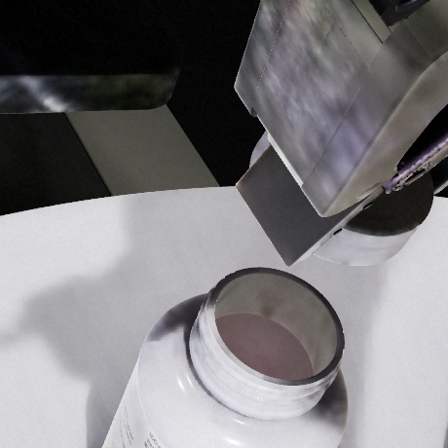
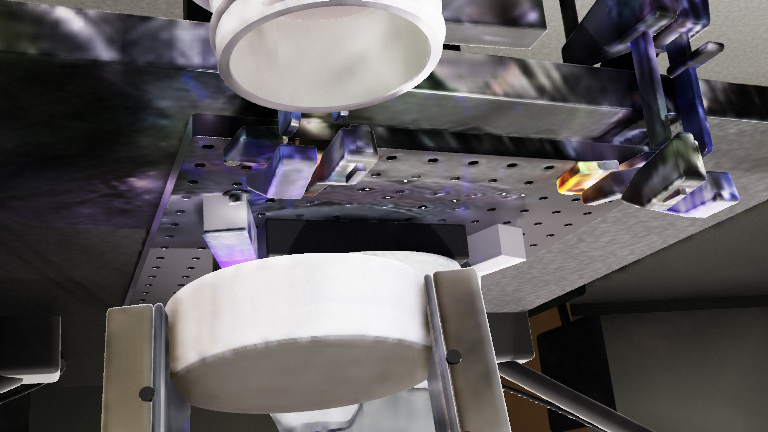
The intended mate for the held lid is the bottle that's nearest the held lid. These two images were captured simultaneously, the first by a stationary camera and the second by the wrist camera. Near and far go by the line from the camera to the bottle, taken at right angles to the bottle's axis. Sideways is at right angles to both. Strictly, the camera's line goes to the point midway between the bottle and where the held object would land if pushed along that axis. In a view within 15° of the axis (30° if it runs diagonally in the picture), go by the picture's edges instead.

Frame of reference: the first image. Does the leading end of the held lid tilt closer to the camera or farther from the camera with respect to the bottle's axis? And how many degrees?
Farther, 2.8 degrees
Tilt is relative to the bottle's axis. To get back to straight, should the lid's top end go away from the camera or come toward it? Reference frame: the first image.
Away
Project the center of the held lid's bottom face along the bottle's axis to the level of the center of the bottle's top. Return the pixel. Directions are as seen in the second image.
(283, 90)
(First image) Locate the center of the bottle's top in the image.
(276, 323)
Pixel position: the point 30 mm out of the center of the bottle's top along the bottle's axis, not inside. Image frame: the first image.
(319, 244)
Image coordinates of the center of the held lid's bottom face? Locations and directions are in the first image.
(331, 191)
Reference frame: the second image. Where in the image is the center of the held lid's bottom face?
(301, 306)
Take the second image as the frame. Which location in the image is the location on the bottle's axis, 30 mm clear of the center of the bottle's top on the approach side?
(350, 245)
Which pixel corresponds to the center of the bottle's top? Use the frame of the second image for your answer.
(331, 63)
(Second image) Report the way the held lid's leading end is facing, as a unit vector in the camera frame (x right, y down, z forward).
[-0.12, -0.89, 0.43]
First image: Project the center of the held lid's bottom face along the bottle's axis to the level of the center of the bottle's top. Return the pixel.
(280, 289)
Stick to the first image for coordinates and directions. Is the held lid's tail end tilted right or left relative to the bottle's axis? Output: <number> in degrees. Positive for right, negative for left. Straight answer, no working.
5.8
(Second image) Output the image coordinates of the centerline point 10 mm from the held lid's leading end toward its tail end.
(306, 371)
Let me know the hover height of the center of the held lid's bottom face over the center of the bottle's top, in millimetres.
36.4 mm
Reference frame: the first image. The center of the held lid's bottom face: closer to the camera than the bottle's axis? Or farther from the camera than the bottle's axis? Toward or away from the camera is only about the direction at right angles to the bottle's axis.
Farther
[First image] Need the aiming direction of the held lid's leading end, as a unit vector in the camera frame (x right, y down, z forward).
[-0.32, 0.62, 0.72]
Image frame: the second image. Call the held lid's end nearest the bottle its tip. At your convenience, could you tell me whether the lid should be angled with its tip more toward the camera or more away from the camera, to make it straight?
Toward
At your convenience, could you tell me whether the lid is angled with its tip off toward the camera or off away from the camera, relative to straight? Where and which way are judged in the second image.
Away
